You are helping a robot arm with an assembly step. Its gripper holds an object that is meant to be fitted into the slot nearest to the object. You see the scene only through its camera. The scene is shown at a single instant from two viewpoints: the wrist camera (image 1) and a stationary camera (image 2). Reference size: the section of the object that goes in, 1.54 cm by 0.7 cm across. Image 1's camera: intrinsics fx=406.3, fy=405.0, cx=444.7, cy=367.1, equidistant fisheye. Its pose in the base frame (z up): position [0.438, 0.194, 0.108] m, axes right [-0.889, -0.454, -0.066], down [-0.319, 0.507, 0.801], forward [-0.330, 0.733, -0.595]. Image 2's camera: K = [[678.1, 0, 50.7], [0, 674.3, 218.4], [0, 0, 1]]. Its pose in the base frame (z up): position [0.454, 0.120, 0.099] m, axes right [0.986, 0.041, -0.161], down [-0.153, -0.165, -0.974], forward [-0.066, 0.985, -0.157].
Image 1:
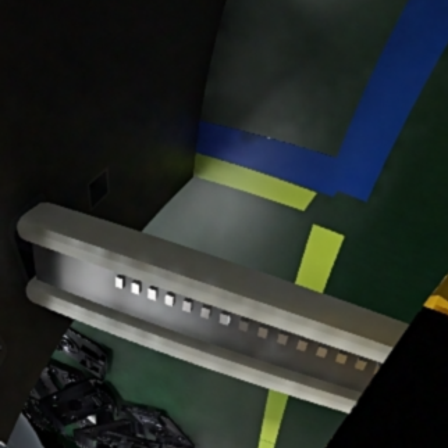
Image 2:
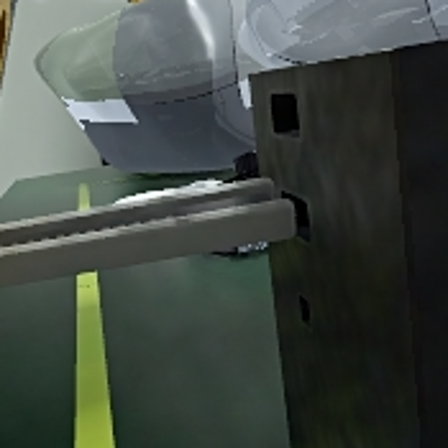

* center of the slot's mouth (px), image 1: (37, 251)
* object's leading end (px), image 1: (31, 250)
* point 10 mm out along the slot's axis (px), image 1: (76, 267)
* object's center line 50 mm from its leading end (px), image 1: (311, 348)
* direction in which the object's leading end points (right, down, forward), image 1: [-0.89, -0.30, -0.35]
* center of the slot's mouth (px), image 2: (294, 215)
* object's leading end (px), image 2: (284, 205)
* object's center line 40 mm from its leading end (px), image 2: (63, 243)
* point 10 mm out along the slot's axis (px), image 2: (240, 223)
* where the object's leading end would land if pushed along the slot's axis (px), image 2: (300, 202)
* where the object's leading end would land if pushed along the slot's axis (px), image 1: (21, 246)
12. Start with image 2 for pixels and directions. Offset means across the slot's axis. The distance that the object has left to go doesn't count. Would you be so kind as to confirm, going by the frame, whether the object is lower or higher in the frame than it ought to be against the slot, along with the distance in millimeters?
Higher, 2.2 mm
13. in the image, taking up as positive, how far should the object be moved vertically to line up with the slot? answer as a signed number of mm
-2.2 mm
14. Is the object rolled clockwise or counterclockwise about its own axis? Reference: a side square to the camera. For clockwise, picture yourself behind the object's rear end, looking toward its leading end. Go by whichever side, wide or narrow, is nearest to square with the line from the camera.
clockwise
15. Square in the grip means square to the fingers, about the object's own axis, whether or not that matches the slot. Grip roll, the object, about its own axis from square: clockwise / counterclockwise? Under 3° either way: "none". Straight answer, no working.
clockwise
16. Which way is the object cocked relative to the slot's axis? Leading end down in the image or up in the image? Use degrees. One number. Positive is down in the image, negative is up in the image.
-1
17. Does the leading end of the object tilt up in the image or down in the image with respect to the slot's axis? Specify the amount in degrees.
up, 1°
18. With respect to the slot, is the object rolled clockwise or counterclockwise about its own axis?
clockwise
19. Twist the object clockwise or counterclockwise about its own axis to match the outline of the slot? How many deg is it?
counterclockwise, 12°
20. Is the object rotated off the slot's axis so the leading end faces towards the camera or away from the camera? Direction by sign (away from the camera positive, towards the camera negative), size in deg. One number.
-1
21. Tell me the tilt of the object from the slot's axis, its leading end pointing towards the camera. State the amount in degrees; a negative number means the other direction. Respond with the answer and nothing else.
1
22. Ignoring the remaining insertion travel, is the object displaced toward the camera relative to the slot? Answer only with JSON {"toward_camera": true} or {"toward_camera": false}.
{"toward_camera": true}
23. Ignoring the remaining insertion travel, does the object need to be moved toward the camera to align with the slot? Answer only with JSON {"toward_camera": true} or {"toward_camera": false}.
{"toward_camera": false}
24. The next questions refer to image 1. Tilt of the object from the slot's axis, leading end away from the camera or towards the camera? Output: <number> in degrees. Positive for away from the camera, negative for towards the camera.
-1
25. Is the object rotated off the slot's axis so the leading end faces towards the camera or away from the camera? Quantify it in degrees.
towards, 1°
